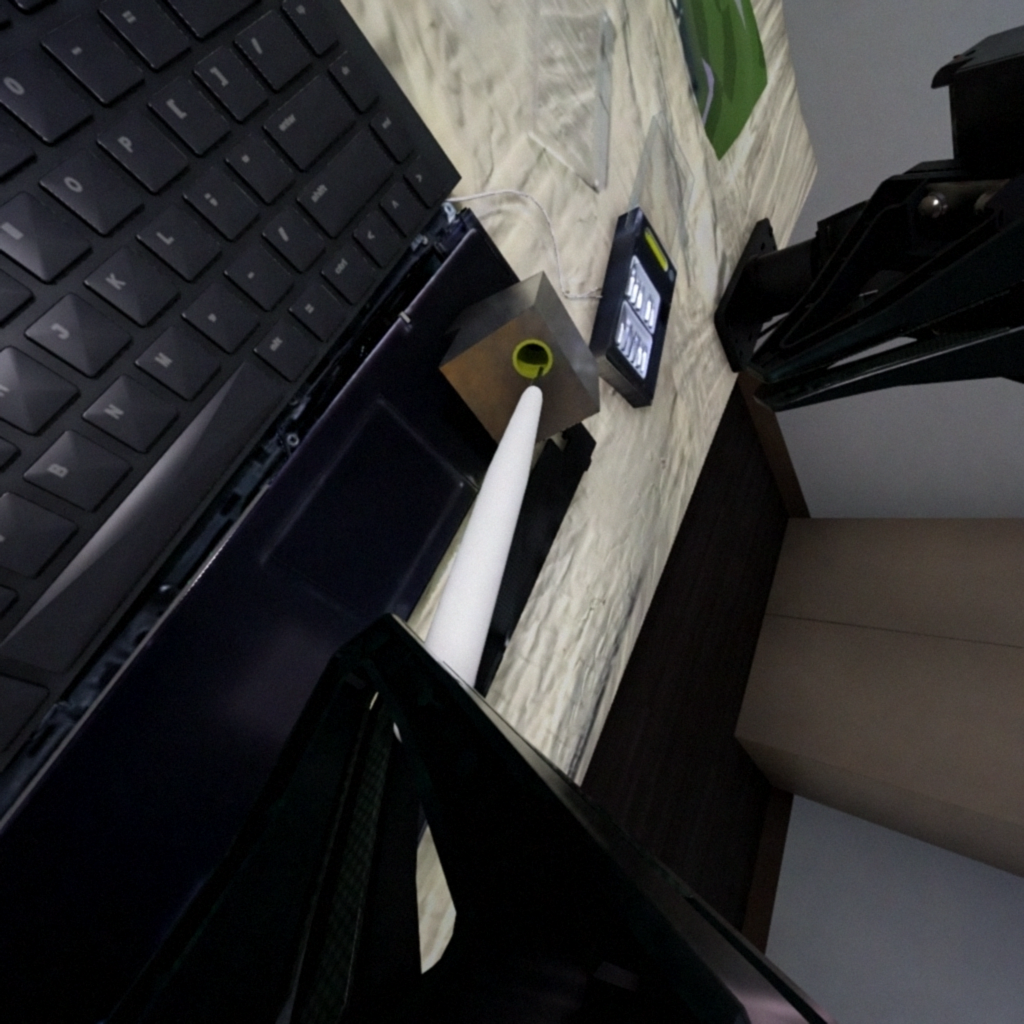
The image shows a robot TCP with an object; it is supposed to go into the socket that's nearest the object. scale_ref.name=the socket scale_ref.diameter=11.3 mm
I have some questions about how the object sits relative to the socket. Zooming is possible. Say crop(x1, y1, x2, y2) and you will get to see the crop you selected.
crop(490, 320, 590, 420)
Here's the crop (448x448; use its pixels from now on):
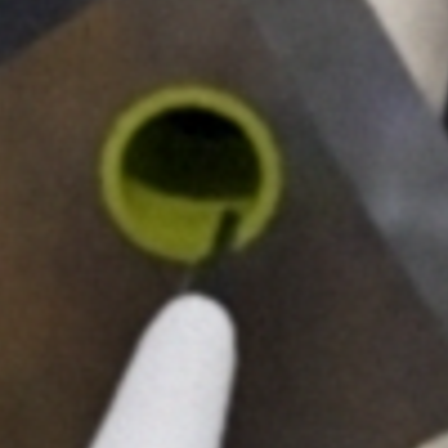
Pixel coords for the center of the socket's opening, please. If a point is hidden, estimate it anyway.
[190, 176]
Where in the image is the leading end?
[233, 208]
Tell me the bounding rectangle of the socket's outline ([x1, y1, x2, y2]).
[119, 105, 262, 244]
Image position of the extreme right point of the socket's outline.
[261, 191]
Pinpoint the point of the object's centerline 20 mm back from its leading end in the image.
[193, 335]
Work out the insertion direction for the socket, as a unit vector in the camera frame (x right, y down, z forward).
[0.12, -0.64, 0.76]
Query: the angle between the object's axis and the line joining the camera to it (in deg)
27 deg
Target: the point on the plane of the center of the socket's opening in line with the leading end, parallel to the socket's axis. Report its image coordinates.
[236, 194]
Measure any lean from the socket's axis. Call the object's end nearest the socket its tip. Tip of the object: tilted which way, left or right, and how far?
3° to the right
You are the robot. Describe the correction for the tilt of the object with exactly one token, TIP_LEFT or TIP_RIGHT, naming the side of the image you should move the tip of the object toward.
TIP_LEFT
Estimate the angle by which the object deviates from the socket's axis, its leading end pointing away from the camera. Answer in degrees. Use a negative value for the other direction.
-3
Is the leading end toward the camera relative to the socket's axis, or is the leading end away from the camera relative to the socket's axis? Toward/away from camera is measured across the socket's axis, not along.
Away
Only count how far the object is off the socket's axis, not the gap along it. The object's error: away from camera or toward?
Away from the camera.
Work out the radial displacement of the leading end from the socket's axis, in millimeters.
3.8 mm
